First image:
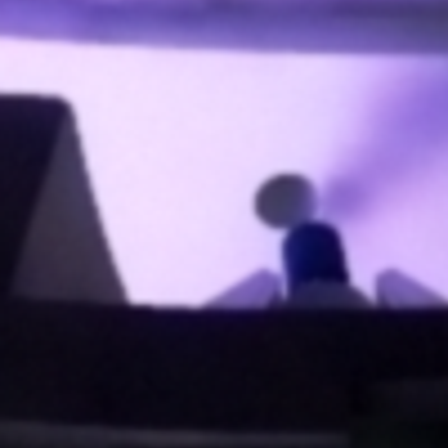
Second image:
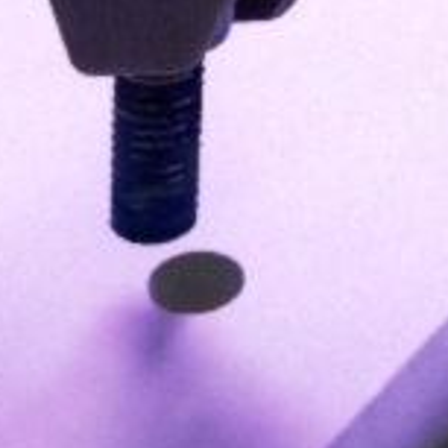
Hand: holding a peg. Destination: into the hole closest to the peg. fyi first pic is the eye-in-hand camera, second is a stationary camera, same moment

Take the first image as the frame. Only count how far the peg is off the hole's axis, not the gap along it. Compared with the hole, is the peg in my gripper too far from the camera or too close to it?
It's too far from the camera.
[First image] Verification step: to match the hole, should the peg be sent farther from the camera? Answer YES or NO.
NO
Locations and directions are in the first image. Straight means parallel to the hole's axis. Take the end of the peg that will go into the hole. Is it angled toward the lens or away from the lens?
Away from the lens
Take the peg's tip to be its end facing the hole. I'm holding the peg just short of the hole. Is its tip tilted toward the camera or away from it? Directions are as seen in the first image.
Away from the camera.
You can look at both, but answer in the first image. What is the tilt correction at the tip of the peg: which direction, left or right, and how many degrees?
Left, 4°
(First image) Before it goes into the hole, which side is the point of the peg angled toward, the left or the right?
It's angled toward the right.
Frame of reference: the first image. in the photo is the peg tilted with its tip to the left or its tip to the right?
right
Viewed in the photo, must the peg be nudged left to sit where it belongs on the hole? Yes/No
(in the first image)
Yes
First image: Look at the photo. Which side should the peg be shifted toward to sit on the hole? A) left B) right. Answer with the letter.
A
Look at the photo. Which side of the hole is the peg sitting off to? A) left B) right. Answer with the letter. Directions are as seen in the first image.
B
